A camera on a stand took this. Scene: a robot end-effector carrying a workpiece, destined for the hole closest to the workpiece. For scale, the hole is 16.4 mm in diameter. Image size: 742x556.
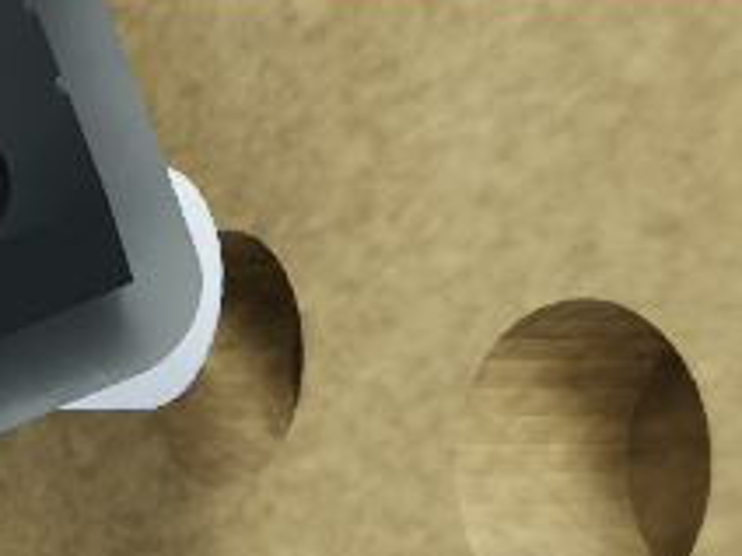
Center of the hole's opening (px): [220, 360]
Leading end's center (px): [155, 287]
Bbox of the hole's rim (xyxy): [146, 229, 303, 488]
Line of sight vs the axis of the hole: 55°
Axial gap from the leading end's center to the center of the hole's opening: 6.9 mm
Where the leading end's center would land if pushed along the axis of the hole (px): [253, 288]
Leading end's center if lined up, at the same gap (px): [124, 360]
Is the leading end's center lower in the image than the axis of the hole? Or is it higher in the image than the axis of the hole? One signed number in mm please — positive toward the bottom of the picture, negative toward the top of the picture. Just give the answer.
-4.5
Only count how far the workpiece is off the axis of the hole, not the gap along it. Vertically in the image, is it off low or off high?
High
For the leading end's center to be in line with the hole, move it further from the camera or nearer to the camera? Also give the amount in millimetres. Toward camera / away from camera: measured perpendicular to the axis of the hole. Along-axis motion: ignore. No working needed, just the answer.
Further, 3.1 mm
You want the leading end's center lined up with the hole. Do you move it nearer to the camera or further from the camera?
Further
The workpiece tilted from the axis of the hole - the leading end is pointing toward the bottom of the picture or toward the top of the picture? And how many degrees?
0°
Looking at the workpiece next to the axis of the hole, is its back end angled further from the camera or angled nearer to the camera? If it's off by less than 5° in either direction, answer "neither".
neither
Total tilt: 1°
